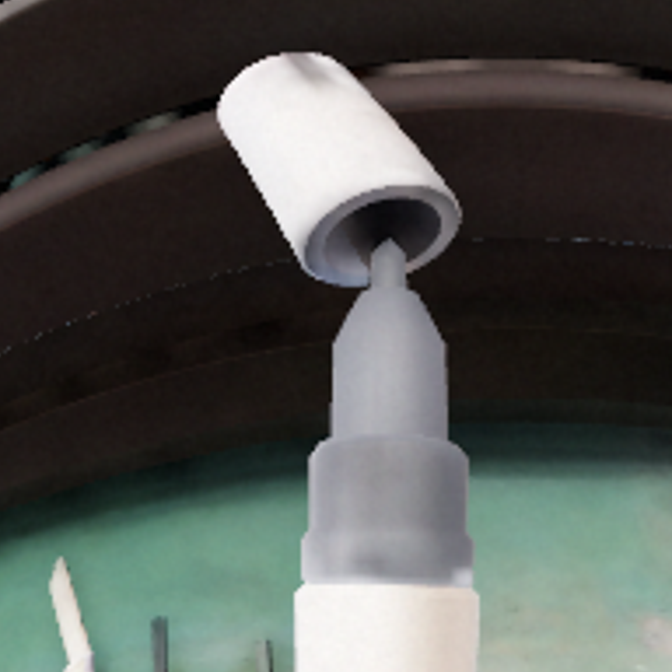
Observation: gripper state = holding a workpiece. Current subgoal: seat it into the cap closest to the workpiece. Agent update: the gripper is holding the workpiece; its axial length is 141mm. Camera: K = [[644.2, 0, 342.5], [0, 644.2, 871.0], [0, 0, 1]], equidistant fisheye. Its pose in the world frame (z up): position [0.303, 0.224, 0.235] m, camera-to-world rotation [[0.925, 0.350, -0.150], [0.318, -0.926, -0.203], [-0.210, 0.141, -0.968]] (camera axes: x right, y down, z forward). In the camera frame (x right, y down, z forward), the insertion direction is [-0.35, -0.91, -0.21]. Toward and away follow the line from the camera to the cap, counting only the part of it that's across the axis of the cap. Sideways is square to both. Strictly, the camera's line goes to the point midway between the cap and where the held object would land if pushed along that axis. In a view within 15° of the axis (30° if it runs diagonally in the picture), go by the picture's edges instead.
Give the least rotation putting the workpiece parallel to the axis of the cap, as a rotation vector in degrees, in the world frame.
[-6, -9, 22]
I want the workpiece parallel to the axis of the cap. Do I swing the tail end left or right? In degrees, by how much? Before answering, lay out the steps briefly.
Leading end at x=388, y=240
30 mm back along its center line: x=388, y=539
If it were straight, that would be at x=529, y=510
The difference has a component of 145.0 px left
At about 11.86 px/mm, that's 145.0 / 11.86 = 12.2 mm
Its tail end leans asin(12.2 / 30) = 24° that way, so its leading end points right
=> right, 24°
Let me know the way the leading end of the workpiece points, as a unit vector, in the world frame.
[-0.24, 0.92, 0.31]
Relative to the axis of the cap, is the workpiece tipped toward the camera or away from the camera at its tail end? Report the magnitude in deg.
away, 6°
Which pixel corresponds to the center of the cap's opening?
x=382, y=238
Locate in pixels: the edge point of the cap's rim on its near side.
x=361, y=206
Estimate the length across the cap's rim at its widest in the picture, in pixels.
123 px
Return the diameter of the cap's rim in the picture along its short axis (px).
70 px
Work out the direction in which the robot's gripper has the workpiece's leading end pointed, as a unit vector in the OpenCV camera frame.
[0.00, -0.89, -0.45]
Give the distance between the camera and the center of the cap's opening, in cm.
6.7 cm
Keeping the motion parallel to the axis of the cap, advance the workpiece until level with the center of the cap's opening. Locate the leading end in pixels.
x=387, y=238
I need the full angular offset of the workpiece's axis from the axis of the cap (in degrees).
25°
